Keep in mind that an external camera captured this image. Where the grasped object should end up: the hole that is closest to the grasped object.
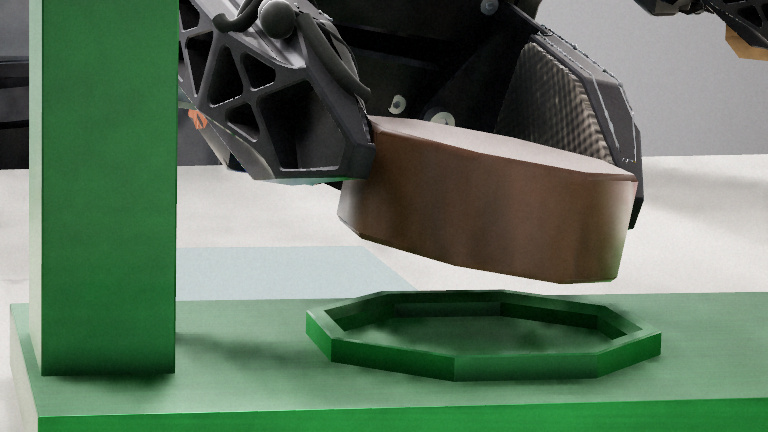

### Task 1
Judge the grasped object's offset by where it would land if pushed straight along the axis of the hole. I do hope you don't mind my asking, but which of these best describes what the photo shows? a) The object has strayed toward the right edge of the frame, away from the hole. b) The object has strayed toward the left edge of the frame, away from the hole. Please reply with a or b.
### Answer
b

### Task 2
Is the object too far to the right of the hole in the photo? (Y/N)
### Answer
N

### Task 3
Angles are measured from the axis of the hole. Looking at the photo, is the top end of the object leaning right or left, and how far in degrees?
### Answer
Right, 10°

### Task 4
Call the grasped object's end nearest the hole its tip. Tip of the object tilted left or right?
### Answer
Left

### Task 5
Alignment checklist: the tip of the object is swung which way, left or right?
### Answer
left

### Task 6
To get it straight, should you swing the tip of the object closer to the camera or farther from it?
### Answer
farther

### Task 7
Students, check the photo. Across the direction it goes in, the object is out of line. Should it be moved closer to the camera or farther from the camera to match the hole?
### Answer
Closer
